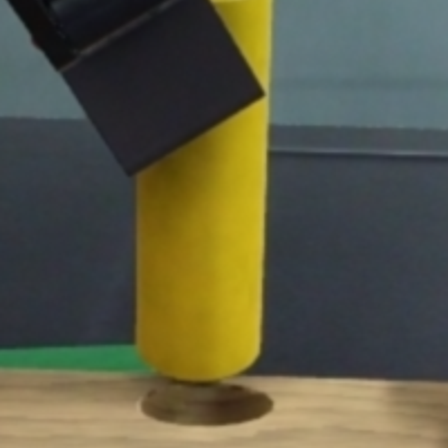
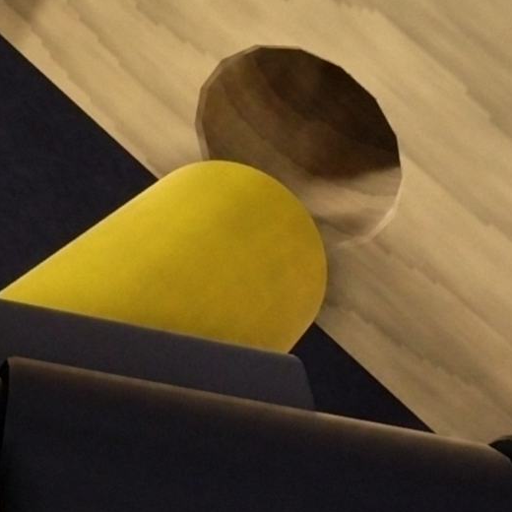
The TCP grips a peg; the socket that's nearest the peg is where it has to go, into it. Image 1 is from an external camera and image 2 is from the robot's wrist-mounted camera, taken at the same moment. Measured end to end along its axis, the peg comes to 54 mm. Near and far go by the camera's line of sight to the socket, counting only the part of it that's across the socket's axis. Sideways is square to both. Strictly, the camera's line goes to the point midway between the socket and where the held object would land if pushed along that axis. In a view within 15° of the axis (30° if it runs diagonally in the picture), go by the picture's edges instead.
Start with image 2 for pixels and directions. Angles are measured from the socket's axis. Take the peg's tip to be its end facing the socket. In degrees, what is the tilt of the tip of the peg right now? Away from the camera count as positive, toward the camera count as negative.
+17°

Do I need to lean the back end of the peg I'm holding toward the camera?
No.

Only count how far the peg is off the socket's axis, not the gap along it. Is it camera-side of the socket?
No.
